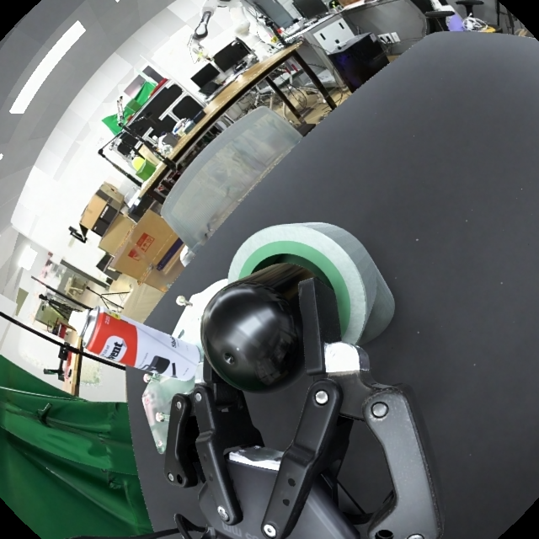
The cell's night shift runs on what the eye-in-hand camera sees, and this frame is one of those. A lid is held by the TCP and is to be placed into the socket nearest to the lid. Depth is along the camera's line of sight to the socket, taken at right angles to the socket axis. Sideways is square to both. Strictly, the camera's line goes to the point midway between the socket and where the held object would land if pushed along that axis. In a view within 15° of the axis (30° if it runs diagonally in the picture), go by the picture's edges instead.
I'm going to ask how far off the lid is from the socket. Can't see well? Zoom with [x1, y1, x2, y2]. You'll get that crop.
[160, 160, 390, 390]
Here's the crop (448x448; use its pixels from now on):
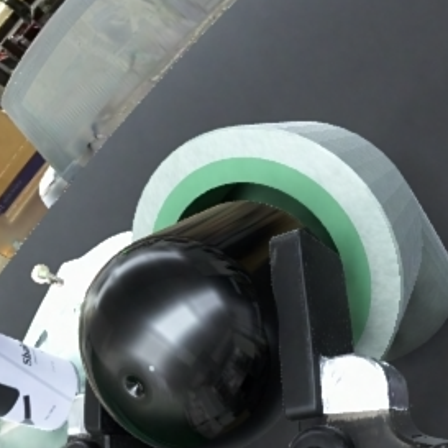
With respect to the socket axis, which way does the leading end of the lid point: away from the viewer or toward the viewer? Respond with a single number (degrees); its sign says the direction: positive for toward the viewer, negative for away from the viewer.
-1
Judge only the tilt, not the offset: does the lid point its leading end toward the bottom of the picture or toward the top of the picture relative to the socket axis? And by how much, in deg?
Up, 1 degree
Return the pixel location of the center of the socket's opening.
[249, 281]
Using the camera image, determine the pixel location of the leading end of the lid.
[250, 294]
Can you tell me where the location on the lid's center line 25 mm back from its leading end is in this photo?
[206, 330]
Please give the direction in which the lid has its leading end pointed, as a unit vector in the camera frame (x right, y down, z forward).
[0.49, -0.20, 0.85]
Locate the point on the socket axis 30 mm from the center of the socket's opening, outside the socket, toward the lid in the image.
[192, 321]
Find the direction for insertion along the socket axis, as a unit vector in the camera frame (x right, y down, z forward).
[0.50, -0.20, 0.84]
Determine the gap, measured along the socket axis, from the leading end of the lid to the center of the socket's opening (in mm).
3.0 mm
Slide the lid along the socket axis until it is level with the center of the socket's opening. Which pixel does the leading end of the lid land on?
[255, 290]
